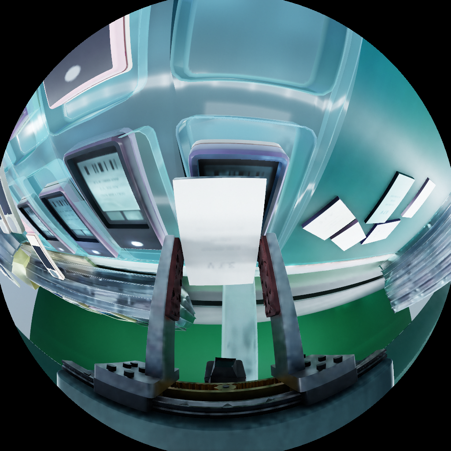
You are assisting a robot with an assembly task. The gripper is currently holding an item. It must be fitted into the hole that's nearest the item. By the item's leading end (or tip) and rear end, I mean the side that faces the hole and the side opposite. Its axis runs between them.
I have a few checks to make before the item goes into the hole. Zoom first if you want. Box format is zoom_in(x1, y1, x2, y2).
zoom_in(60, 100, 280, 320)
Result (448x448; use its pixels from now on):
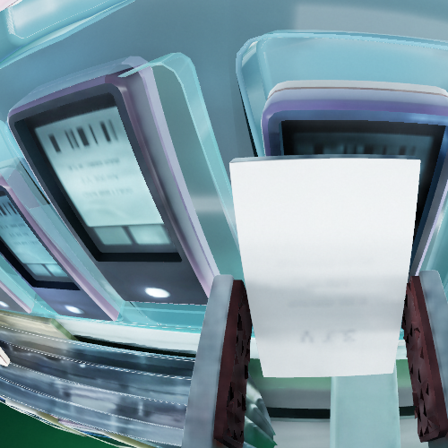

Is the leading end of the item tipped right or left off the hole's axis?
Left

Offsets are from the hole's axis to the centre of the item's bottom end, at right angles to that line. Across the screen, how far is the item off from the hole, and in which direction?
10.2 mm to the left

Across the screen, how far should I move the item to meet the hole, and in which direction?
10.2 mm to the right

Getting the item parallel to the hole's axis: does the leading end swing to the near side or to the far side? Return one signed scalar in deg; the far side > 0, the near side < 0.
-23

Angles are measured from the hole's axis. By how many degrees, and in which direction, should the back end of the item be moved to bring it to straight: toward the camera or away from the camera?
23°, away from the camera
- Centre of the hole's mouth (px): [358, 220]
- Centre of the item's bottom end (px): [326, 281]
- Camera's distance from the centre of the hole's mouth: 10.1 cm
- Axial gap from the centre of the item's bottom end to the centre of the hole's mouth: 21.8 mm
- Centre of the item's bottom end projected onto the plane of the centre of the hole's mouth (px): [325, 222]
